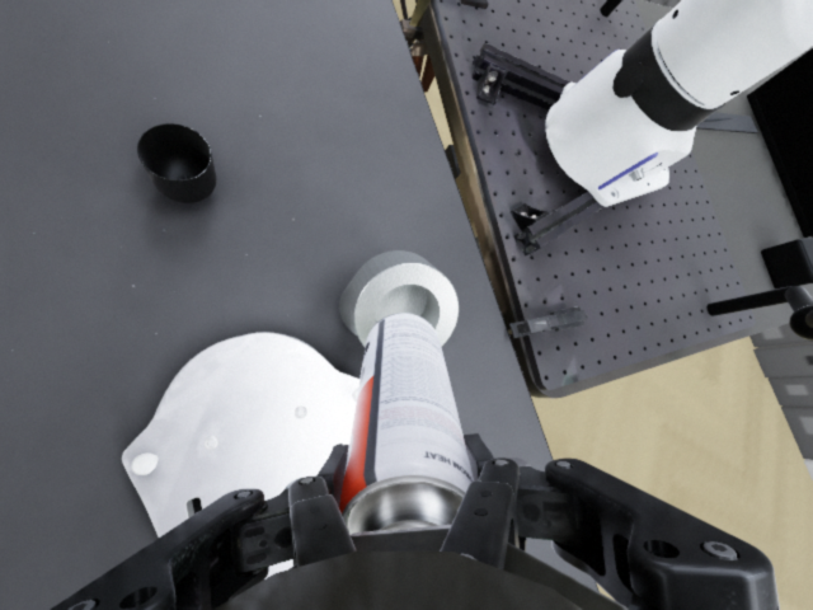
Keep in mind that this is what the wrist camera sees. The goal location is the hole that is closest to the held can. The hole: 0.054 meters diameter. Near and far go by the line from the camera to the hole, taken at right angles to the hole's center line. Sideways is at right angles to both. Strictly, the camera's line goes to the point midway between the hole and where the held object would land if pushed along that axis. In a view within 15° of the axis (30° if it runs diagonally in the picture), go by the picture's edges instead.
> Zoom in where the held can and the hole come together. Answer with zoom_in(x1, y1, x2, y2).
zoom_in(230, 190, 590, 550)
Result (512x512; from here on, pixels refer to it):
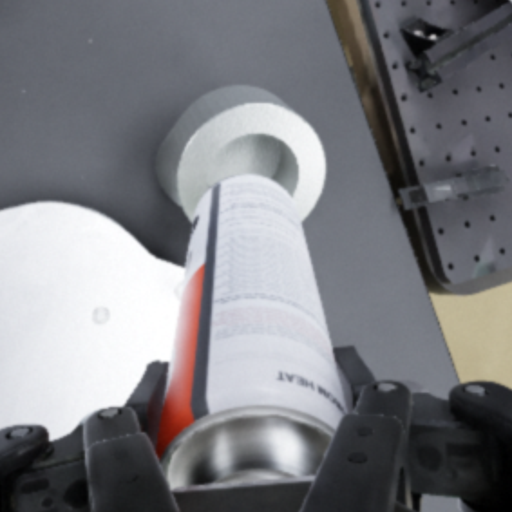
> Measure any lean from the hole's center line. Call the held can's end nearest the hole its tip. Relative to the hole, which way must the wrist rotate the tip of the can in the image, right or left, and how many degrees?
Left, 11 degrees
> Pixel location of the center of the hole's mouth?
(254, 178)
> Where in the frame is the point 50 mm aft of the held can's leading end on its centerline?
(248, 277)
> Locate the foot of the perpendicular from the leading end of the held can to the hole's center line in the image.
(271, 206)
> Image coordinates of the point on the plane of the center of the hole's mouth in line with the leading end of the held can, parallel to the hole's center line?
(231, 190)
